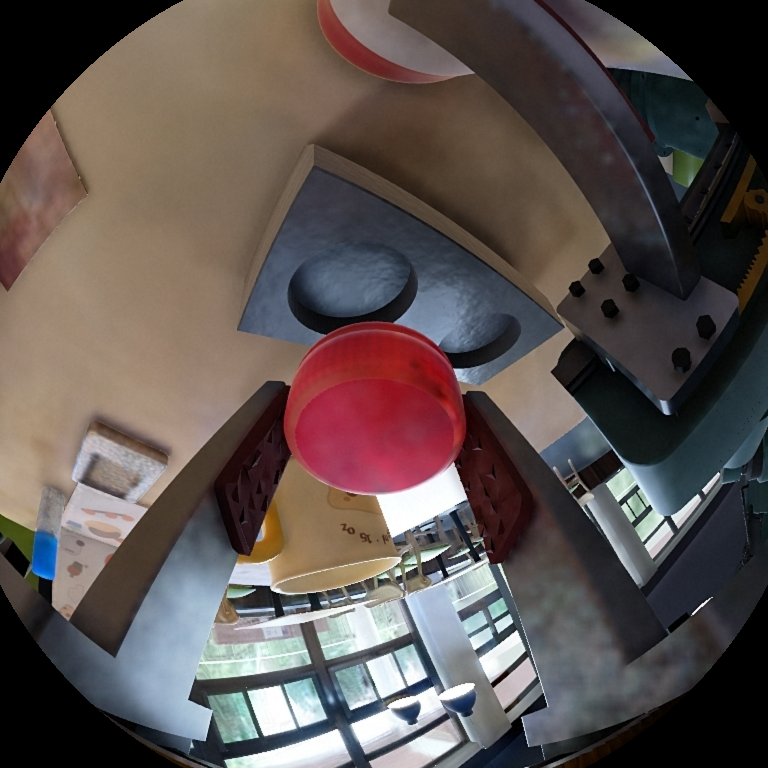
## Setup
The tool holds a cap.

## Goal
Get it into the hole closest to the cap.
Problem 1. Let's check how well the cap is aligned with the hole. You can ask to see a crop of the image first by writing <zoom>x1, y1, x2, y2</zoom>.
<zoom>170, 150, 580, 560</zoom>
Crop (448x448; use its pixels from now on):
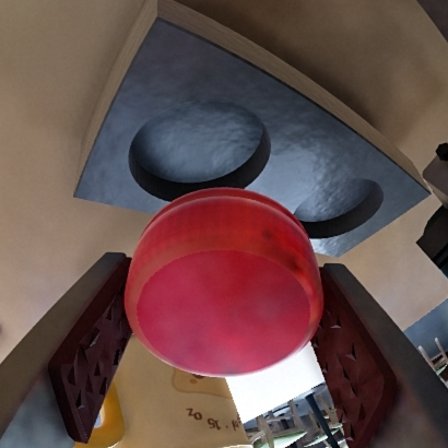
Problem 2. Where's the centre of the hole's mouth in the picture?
(200, 159)
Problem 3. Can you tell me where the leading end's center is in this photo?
(224, 269)
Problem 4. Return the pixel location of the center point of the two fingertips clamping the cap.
(223, 293)
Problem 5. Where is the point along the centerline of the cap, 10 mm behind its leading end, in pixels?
(223, 298)
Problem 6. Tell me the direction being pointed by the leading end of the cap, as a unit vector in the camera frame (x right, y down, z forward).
[-0.01, -0.56, 0.83]
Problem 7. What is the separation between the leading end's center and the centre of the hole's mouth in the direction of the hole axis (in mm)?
38.9
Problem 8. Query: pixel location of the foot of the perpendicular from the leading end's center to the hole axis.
(221, 274)
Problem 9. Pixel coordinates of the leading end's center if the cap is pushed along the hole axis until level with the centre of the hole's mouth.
(202, 153)
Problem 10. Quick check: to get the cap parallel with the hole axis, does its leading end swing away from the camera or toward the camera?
Toward
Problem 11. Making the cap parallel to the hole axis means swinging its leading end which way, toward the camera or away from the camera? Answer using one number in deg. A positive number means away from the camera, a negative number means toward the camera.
-28
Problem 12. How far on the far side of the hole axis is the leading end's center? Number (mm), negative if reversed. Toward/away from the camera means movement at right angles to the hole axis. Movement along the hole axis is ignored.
-2.1
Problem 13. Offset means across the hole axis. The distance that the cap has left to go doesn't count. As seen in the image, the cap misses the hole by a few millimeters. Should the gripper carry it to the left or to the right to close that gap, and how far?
To the left, 0.8 mm
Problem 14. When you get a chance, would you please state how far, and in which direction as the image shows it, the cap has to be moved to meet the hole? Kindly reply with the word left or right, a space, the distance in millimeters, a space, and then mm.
left 0.8 mm
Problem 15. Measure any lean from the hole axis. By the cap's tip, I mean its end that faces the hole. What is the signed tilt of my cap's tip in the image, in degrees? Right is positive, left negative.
7°
